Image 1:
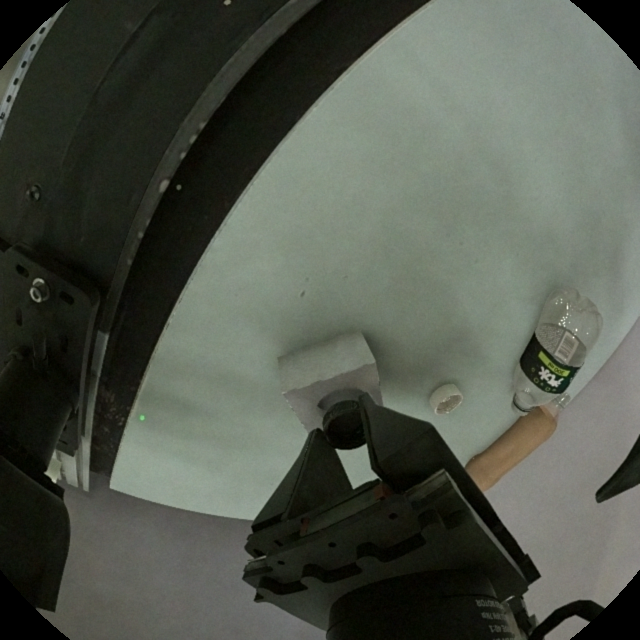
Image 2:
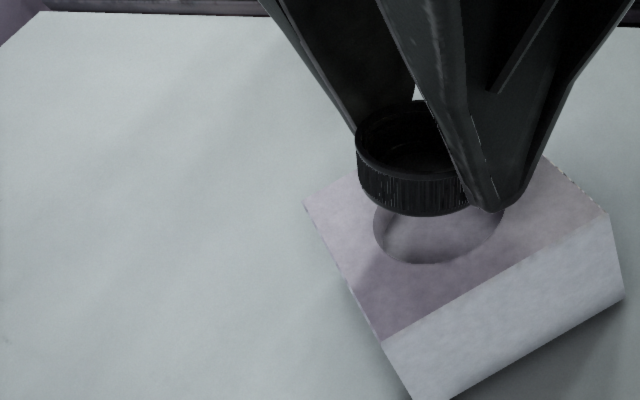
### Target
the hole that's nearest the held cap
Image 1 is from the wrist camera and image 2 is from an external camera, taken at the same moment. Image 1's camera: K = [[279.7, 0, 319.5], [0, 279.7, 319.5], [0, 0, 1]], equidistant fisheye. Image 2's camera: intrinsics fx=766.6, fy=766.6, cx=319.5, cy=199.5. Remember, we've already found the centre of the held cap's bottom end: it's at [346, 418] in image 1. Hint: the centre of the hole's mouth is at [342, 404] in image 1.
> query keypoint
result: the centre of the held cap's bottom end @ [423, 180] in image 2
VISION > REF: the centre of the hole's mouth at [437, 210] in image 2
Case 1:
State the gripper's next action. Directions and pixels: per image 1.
Swing the held cap's tail end 19° away from the camera, pivoting on its leading end. Then push it straight in.
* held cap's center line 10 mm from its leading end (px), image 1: [349, 428]
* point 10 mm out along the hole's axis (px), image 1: [346, 417]
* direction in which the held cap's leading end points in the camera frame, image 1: [-0.09, -0.30, 0.95]
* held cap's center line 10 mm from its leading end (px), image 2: [423, 143]
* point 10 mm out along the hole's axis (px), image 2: [425, 181]
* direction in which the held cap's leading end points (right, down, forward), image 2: [0.08, 0.79, 0.60]
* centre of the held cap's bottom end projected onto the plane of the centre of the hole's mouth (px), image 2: [436, 210]
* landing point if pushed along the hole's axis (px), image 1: [342, 405]

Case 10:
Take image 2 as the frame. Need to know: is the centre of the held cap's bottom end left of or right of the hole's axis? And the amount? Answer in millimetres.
0 mm
